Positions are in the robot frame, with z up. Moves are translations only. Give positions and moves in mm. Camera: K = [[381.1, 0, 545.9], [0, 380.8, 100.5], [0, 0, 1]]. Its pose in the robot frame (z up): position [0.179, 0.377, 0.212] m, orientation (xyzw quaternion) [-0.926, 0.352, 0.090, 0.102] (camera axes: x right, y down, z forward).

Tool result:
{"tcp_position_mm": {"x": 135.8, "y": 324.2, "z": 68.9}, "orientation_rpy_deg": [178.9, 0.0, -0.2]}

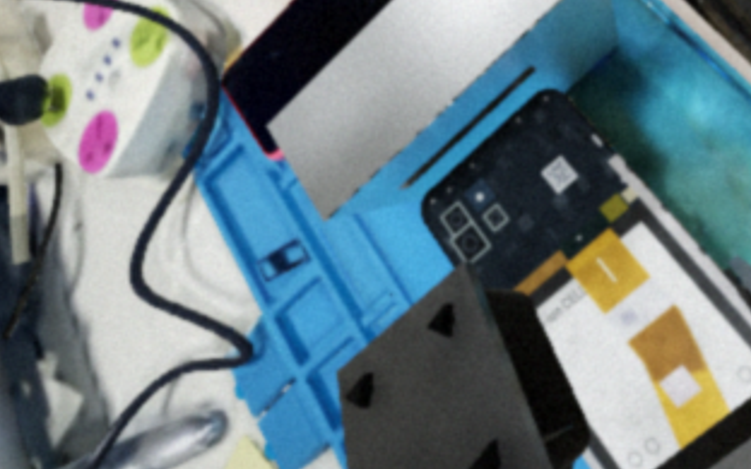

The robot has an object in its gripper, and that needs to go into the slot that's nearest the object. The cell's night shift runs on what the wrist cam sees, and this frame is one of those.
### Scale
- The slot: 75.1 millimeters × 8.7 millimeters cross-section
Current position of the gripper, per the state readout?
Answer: {"x": 135.8, "y": 324.2, "z": 68.9}
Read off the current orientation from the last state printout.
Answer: [178.9, 0.0, -0.2]
